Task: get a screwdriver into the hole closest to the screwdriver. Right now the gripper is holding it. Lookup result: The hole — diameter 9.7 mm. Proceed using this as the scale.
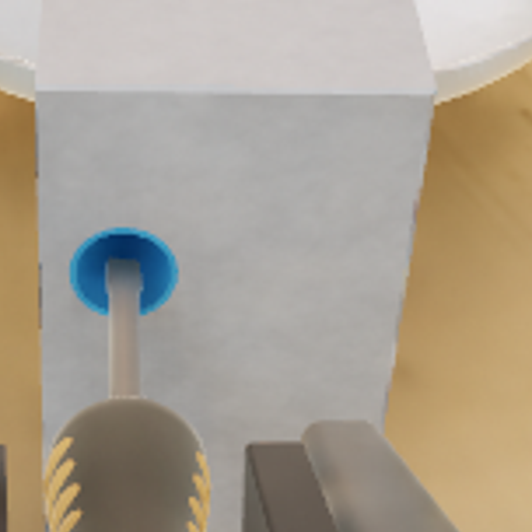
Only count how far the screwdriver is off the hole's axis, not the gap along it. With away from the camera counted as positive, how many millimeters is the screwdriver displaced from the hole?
-2.0 mm
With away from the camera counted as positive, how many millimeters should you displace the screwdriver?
2.0 mm
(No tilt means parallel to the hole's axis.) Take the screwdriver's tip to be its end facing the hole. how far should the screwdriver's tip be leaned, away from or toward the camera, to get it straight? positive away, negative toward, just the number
-11°
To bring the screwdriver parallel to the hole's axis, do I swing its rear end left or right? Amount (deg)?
left, 1°
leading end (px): (123, 262)
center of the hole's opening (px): (123, 273)
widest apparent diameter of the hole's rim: 96 px
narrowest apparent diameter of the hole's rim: 80 px
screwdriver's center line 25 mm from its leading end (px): (126, 373)
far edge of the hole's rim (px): (123, 313)
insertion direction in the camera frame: [0.02, -0.69, 0.72]
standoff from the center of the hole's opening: 0.8 mm
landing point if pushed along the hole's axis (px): (123, 257)
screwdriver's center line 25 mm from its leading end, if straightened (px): (122, 420)
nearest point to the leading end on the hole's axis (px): (123, 278)
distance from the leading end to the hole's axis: 2.0 mm
